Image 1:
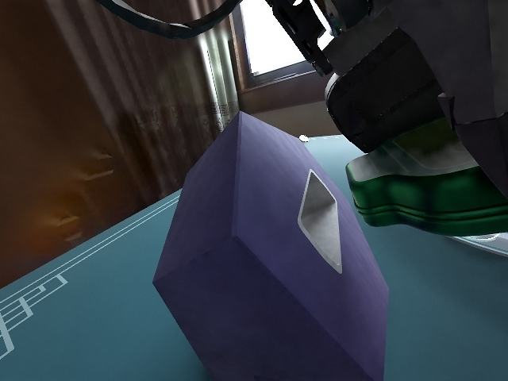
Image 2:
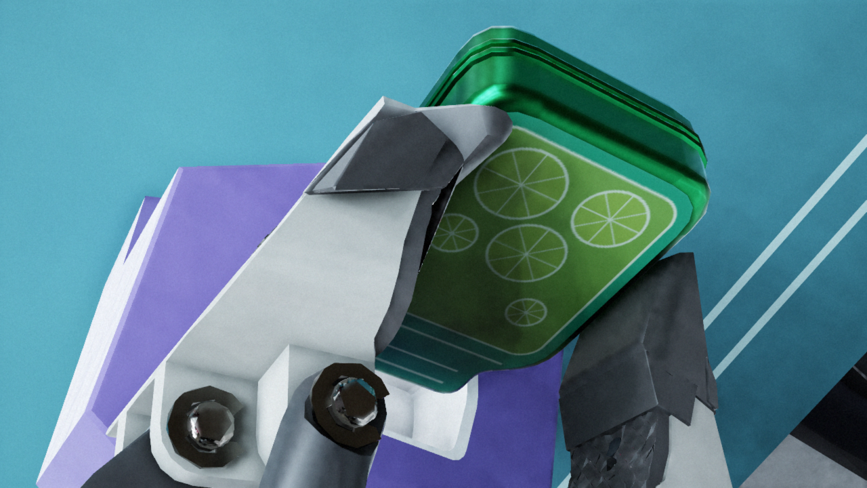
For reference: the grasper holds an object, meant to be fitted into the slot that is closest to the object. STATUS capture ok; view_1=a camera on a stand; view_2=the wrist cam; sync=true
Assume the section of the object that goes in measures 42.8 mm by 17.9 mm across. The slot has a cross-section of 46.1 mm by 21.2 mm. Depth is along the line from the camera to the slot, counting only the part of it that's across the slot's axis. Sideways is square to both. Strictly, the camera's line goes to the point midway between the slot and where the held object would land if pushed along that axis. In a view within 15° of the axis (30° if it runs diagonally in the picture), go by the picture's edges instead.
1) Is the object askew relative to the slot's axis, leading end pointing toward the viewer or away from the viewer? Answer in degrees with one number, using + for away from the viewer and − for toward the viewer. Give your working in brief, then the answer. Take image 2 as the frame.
Leading end at [395, 346]
50 mm back along its center line: [554, 166]
If it were straight, that would be at [552, 218]
The difference has a component of 40.7 px away from the viewer
At about 4.61 px/mm, that's 40.7 / 4.61 = 8.8 mm
Its tail end leans asin(8.8 / 50) = 10° that way, so its leading end points toward the viewer
Answer: -10

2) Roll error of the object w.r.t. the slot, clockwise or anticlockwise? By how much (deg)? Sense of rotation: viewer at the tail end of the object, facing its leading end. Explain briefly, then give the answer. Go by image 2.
Across its leading end, its midline runs from [340, 325] to [448, 365]
Matched to the slot, that would run from [340, 323] to [448, 367]
So it's rolled about 2° anticlockwise
Answer: 2° anticlockwise

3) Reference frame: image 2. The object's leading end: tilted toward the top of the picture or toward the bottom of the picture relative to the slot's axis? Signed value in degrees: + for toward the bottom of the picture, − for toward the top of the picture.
7

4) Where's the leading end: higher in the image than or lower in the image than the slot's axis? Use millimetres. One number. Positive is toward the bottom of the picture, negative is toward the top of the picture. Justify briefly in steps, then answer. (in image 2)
Leading end at [395, 346], slot at [362, 366]
Gap along the axis ≈ 12.7 mm
Pushed straight in, it lands at [365, 370]
Its miss has a component of 4.8 px toward the bottom of the picture
Scale that way ≈ 5.23 px/mm
Offset = 4.8 / 5.23 = 0.9 mm
Answer: 0.9

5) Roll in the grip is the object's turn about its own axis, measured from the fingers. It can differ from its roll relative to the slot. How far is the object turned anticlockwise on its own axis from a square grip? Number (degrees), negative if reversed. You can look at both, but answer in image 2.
1
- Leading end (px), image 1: [351, 193]
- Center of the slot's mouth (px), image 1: [322, 208]
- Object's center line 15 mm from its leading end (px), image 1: [400, 180]
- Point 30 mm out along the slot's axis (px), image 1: [404, 168]
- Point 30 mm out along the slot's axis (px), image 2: [438, 304]
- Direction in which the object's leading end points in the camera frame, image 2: [-0.50, 0.60, 0.62]
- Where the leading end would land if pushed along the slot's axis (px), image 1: [321, 208]

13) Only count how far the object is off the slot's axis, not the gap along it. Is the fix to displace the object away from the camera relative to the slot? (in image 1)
Yes
